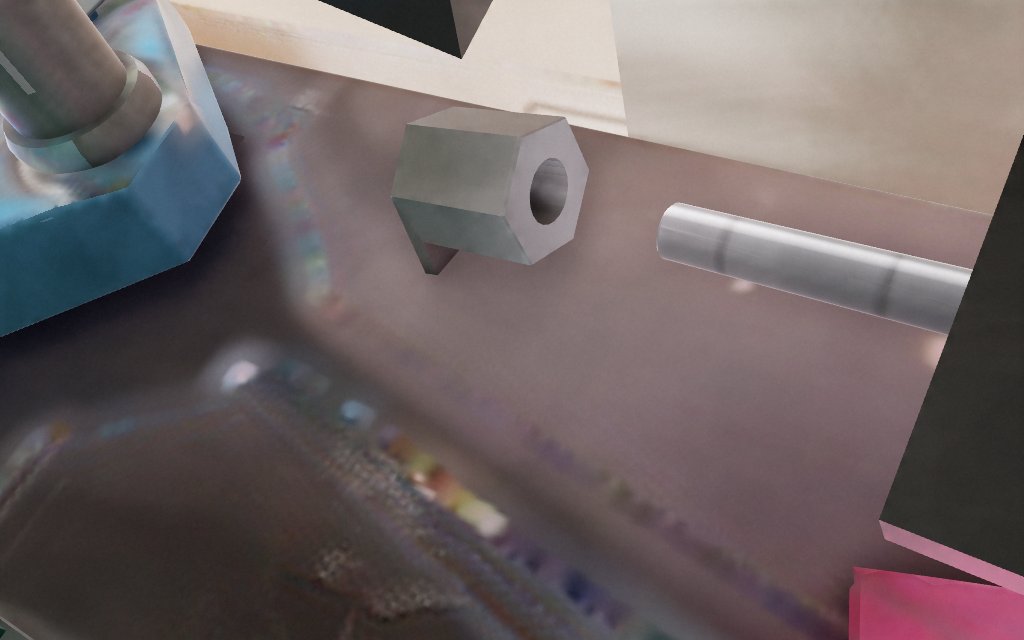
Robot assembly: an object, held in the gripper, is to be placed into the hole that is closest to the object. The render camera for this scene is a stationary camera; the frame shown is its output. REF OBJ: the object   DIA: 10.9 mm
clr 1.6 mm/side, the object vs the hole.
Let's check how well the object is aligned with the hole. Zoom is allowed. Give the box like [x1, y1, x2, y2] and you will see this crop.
[380, 0, 890, 510]
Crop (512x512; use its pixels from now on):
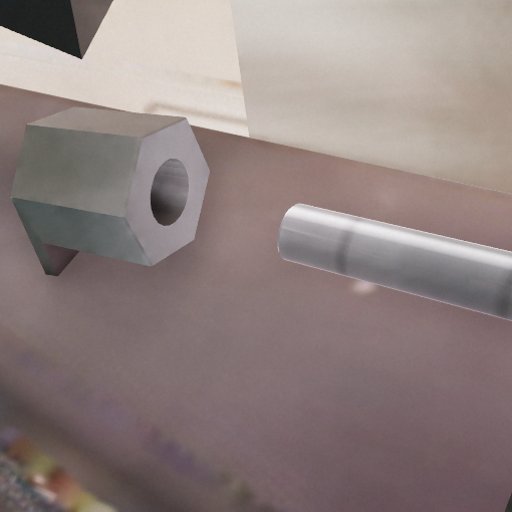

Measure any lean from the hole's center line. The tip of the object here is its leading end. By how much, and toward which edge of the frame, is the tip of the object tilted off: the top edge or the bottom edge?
4.1° toward the top edge

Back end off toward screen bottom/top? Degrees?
Toward screen bottom, 4.1°

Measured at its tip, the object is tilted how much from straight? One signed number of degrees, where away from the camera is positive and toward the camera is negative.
-2.1°

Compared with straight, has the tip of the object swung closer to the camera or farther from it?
closer

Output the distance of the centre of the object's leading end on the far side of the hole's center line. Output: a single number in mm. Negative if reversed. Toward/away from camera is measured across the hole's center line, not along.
-2

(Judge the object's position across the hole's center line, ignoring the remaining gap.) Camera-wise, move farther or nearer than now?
Farther
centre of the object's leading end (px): [289, 230]
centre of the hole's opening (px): [170, 192]
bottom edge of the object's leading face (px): [282, 259]
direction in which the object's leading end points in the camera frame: [-0.80, -0.28, 0.52]
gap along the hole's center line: 30 mm
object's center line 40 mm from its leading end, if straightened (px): [510, 268]
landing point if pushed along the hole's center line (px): [161, 209]
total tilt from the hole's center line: 4.6 degrees
